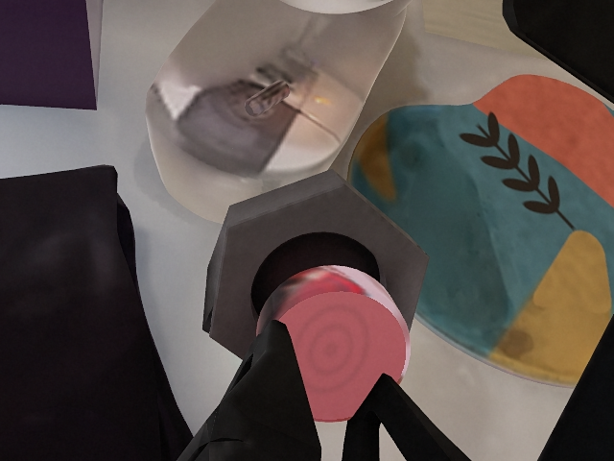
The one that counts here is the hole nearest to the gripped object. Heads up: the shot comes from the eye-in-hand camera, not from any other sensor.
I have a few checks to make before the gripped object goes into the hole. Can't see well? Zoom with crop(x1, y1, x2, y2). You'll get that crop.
crop(170, 130, 460, 420)
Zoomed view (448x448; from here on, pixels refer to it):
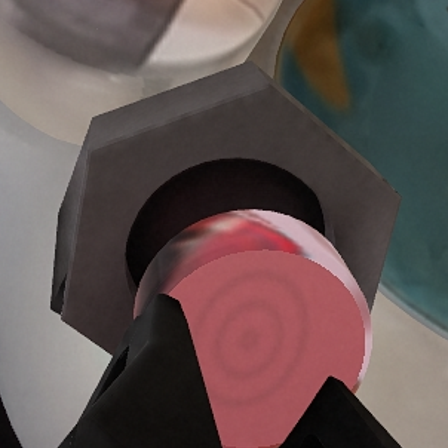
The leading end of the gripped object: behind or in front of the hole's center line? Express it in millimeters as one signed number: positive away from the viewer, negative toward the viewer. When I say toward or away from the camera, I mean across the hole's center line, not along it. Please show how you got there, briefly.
Leading end at [244, 309], hole at [231, 259]
Gap along the axis ≈ 12.3 mm
Pushed straight in, it lands at [236, 285]
Its miss has a component of 25.9 px away from the viewer
Scale that way ≈ 4.02 px/mm
Offset = 25.9 / 4.02 = 6.4 mm
Final answer: 6.4
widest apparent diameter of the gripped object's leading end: 218 px
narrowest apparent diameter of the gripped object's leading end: 194 px
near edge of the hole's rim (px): [202, 162]
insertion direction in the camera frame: [-0.10, -0.29, 0.95]
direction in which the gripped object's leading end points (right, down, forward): [-0.10, -0.29, 0.95]
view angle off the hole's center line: 25 deg
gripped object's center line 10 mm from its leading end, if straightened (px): [250, 332]
